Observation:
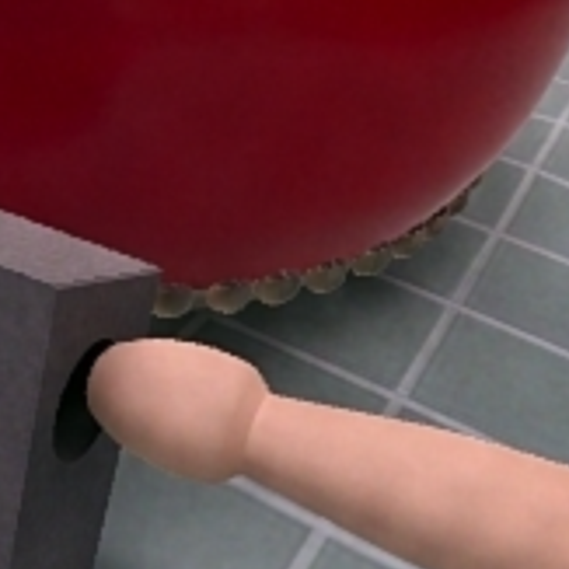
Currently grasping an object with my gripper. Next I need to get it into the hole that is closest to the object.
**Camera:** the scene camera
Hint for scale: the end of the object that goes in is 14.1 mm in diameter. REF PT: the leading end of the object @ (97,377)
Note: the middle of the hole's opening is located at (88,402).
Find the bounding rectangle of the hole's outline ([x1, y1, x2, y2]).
[53, 338, 120, 463]

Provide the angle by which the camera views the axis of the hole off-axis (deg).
68°

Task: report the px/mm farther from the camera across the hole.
3.5

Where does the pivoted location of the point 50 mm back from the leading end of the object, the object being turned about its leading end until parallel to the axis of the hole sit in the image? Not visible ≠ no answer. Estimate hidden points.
(543,549)

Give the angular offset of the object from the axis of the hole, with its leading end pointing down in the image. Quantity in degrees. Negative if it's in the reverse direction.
+1

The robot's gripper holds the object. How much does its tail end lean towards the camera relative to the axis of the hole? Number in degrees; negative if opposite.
0

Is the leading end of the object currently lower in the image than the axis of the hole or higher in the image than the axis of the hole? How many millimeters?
higher, 3 mm

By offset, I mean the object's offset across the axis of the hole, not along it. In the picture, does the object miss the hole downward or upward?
It misses upward in the picture.

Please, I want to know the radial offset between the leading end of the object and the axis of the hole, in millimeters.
3 mm
